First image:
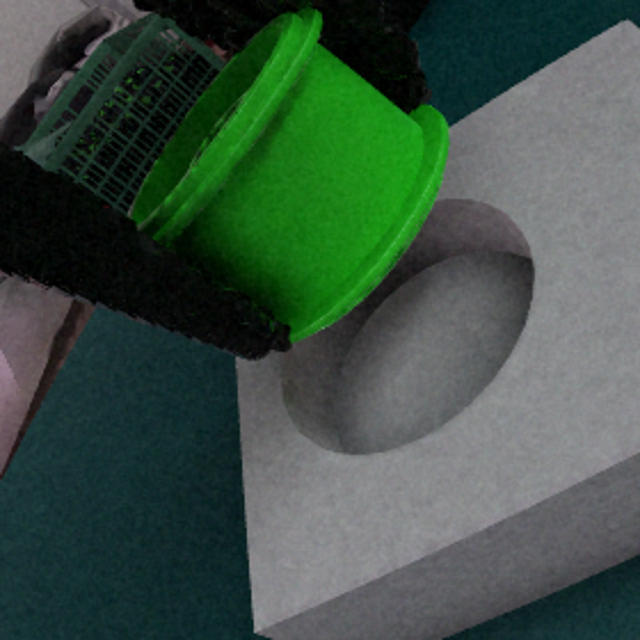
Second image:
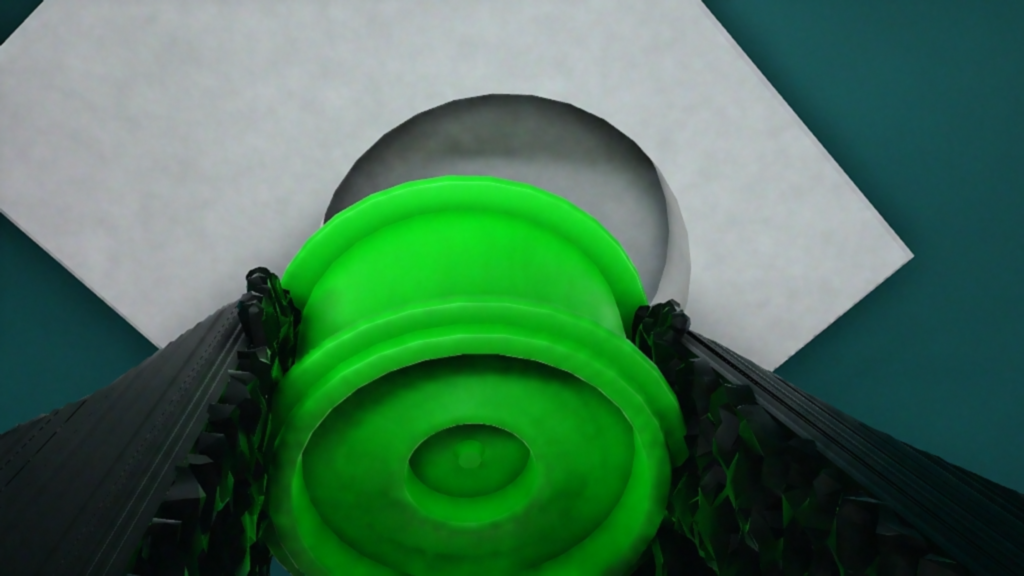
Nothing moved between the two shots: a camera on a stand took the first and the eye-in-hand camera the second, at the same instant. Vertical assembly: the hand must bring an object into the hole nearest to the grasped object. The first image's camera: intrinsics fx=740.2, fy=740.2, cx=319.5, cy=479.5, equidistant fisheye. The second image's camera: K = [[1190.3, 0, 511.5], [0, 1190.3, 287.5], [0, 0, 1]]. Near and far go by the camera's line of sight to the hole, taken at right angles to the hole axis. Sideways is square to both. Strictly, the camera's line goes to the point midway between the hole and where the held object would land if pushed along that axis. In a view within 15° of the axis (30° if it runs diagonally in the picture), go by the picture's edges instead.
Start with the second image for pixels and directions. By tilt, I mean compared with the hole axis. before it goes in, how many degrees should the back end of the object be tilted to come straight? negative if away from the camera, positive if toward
+13°
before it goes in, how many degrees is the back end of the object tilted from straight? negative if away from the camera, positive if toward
-13°
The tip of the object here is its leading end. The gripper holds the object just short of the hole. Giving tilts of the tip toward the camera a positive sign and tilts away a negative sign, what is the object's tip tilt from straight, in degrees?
+13°
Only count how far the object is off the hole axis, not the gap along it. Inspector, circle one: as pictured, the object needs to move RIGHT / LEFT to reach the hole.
Right
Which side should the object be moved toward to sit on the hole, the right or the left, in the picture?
right
